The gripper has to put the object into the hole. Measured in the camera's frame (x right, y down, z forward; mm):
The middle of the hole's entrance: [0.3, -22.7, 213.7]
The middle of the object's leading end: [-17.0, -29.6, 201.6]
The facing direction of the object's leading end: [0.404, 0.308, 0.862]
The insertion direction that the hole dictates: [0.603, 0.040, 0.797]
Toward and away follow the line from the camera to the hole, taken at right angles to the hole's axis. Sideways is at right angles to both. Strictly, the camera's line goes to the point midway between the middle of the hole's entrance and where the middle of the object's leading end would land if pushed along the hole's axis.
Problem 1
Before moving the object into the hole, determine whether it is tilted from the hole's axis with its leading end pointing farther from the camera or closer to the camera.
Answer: Farther

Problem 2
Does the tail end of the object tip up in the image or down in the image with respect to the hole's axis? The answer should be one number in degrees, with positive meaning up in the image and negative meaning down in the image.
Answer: +18

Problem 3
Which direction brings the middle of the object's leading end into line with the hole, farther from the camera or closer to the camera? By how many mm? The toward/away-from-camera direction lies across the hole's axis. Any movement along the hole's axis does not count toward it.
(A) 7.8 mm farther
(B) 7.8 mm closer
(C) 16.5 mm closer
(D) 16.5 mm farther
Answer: B

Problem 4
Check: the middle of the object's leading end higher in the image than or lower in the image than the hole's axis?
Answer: Higher
